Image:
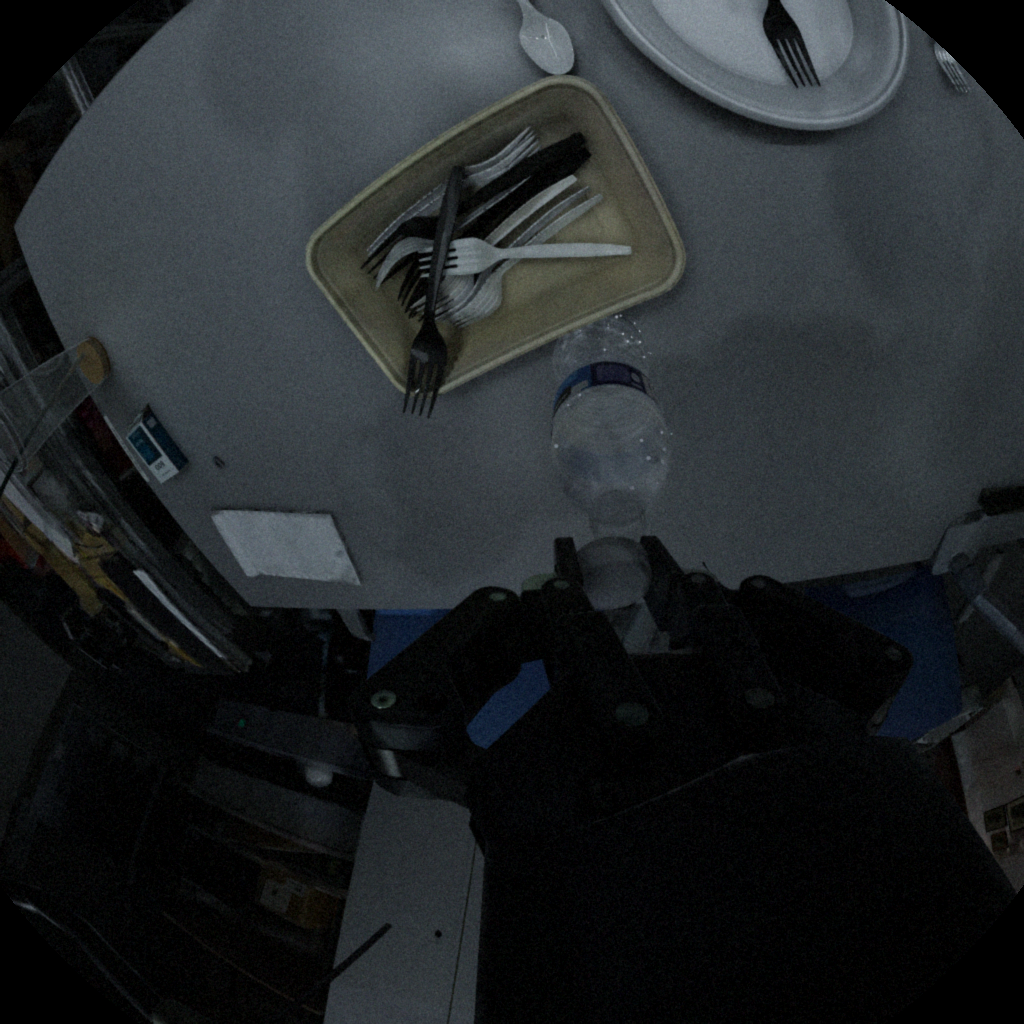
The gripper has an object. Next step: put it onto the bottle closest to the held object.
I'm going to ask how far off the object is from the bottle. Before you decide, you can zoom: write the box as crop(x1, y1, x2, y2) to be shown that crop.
crop(550, 460, 690, 600)
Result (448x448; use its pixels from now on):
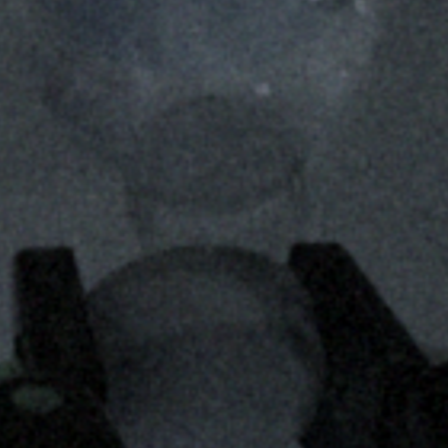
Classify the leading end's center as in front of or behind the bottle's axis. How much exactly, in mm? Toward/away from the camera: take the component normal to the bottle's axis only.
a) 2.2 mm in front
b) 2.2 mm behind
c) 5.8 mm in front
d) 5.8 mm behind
a
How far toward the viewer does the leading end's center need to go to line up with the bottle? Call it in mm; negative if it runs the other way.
-2.2
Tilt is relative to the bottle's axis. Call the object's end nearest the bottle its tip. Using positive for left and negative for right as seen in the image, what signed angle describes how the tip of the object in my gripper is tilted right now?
6°
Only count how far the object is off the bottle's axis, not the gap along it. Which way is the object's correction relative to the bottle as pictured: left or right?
Right
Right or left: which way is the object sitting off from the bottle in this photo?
left
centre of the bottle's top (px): [218, 215]
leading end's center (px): [188, 327]
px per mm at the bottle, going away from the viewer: 5.5
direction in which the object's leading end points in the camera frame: [0.01, -0.68, 0.73]
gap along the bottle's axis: 20.4 mm
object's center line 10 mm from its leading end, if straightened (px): [190, 394]
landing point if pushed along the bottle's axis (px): [182, 205]
